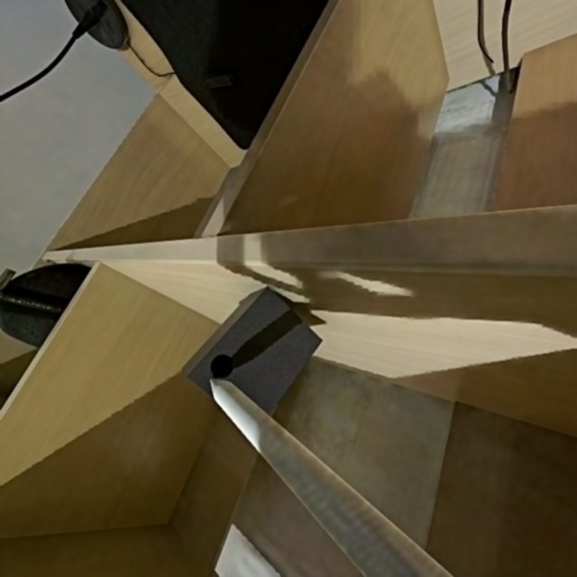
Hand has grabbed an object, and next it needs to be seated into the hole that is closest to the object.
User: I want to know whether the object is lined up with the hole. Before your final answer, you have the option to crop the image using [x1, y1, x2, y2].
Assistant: [150, 330, 250, 430]
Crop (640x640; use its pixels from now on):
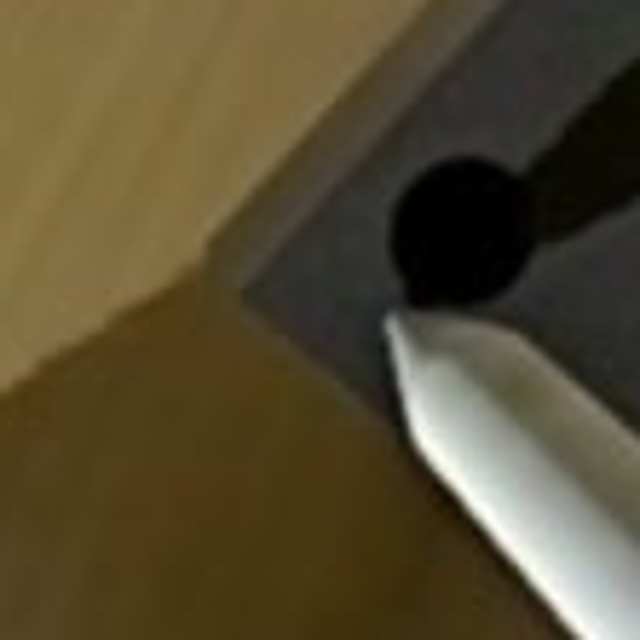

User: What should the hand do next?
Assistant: Tilt the object's rear end 8° left and 9° up in the image, pivoting on its leading end. Move the object 0.46 cm right and 0.55 cm up in the image. Then push it straight in.
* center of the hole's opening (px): (464, 232)
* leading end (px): (398, 317)
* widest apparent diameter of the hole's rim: 157 px
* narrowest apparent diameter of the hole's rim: 143 px
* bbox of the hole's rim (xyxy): [389, 156, 537, 308]
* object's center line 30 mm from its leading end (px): (555, 476)
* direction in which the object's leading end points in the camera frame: [-0.52, -0.03, 0.85]

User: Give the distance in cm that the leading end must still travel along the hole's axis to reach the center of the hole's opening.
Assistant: Unclear from nearly end-on: probably 0.00 to 0.70 cm. A side view would help.
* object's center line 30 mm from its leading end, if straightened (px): (483, 398)
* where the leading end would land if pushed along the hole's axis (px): (395, 315)
